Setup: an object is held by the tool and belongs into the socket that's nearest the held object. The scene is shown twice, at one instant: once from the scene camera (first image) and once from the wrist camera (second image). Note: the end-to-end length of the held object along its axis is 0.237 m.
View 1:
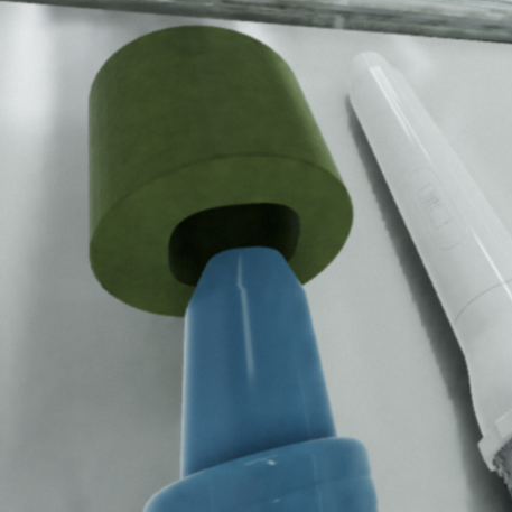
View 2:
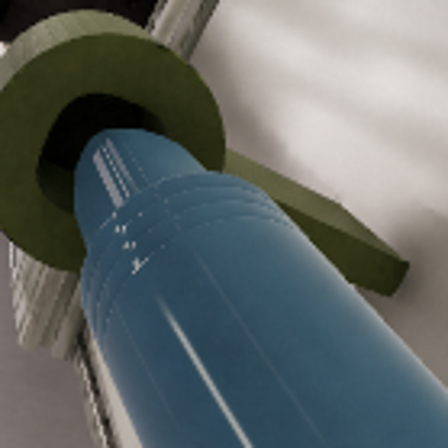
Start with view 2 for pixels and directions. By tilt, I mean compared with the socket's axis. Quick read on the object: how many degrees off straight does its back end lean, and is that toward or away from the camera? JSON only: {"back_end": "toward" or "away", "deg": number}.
{"back_end": "away", "deg": 10.7}
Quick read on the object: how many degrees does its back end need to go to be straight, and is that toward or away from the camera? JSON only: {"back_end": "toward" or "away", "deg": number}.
{"back_end": "toward", "deg": 10.7}
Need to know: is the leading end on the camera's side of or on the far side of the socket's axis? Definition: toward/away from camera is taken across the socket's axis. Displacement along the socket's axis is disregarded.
Far side
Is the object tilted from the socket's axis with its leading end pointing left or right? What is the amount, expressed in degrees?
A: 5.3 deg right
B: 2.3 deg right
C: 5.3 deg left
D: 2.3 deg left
D
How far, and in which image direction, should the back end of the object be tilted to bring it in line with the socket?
2.3° to the left
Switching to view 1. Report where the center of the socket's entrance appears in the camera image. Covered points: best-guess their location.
(237, 246)
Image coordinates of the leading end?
(243, 267)
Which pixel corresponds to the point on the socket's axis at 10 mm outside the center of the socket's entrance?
(247, 289)
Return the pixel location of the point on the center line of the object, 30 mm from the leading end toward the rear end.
(259, 433)
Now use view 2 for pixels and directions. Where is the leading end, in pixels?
(121, 166)
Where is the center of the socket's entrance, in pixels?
(104, 160)
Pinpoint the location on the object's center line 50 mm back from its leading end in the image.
(220, 325)
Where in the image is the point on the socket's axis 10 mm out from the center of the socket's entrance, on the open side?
(112, 176)
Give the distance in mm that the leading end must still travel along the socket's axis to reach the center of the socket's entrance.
3.3 mm
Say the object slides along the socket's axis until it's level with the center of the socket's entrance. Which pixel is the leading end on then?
(118, 161)
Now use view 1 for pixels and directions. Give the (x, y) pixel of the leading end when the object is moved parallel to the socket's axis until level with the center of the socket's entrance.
(240, 254)
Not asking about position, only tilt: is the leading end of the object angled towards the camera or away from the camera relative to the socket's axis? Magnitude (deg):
Towards, 8.5 deg
